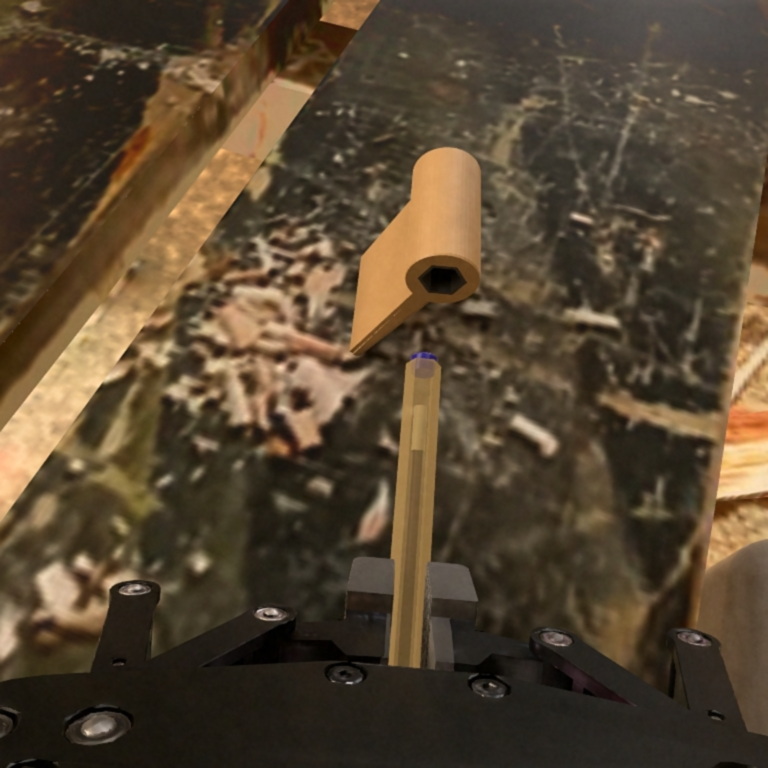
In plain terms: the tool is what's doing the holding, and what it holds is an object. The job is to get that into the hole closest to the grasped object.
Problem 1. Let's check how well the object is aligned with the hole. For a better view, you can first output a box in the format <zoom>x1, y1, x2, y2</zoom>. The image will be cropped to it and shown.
<zoom>290, 160, 630, 500</zoom>
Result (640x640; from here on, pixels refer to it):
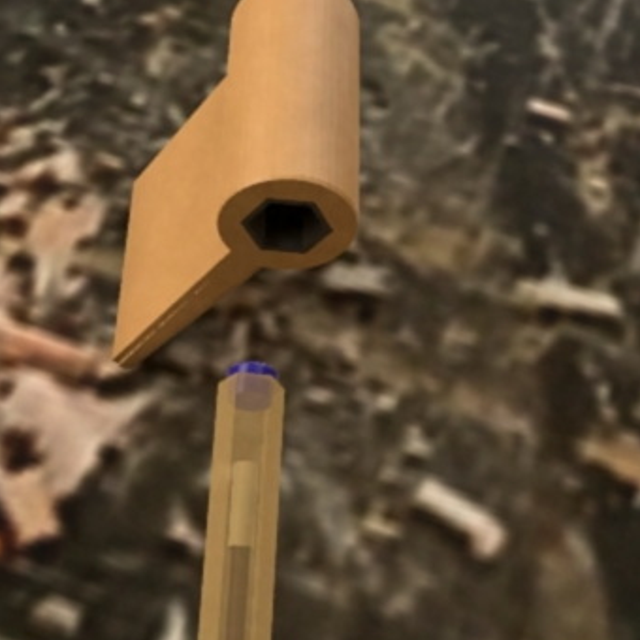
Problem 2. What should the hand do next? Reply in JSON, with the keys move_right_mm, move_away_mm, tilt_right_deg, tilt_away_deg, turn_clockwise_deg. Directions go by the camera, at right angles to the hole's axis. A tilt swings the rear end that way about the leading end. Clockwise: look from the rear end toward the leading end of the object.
{"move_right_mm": 3.3, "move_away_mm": -4.3, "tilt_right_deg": 1, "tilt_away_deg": -7, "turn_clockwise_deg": 0}
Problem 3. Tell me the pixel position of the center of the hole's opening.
(286, 226)
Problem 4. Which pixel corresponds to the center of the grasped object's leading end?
(252, 371)
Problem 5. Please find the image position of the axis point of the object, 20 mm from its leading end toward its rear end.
(241, 531)
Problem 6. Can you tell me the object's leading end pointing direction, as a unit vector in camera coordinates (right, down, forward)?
[0.09, -0.91, 0.41]
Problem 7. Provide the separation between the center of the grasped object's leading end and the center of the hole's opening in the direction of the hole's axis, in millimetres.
18.5
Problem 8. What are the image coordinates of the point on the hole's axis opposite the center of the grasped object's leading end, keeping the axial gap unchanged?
(281, 351)
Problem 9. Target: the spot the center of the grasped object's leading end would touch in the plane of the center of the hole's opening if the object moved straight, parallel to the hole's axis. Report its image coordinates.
(259, 247)
